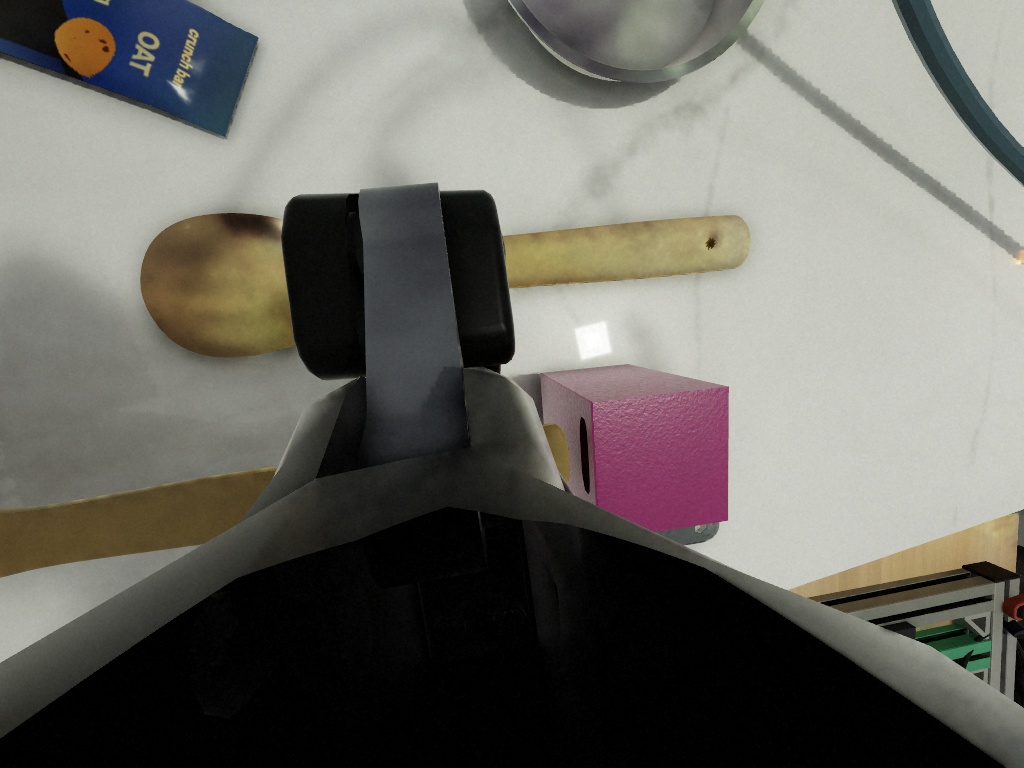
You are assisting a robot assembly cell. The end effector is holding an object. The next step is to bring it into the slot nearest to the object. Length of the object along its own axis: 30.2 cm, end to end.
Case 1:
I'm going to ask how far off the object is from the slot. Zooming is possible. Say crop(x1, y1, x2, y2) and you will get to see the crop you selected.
crop(510, 370, 660, 520)
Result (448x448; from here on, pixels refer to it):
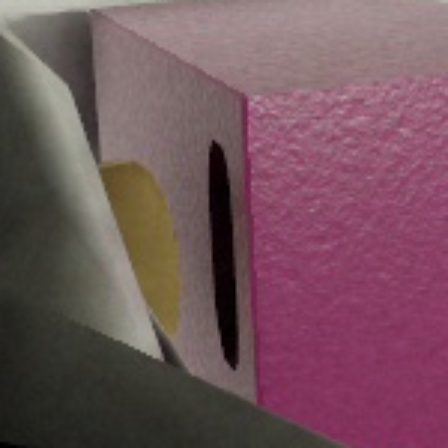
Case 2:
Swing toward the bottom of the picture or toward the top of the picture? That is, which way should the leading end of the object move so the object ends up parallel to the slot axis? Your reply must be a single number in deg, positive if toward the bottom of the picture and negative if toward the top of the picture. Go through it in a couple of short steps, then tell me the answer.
Leading end at (174, 256)
10 mm back along its center line: (92, 268)
If it were straight, that would be at (93, 266)
The difference has a component of 2.0 px toward the bottom of the picture
At about 8.51 px/mm, that's 2.0 / 8.51 = 0.2 mm
Its rear end leans asin(0.2 / 10) = 1° that way, so its leading end points toward the top of the picture
Answer: 1
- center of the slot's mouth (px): (222, 255)
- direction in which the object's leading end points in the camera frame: [0.99, -0.13, 0.09]
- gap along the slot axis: 5.0 mm
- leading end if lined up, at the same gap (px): (181, 260)
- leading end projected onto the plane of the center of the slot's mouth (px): (214, 250)
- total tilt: 2°
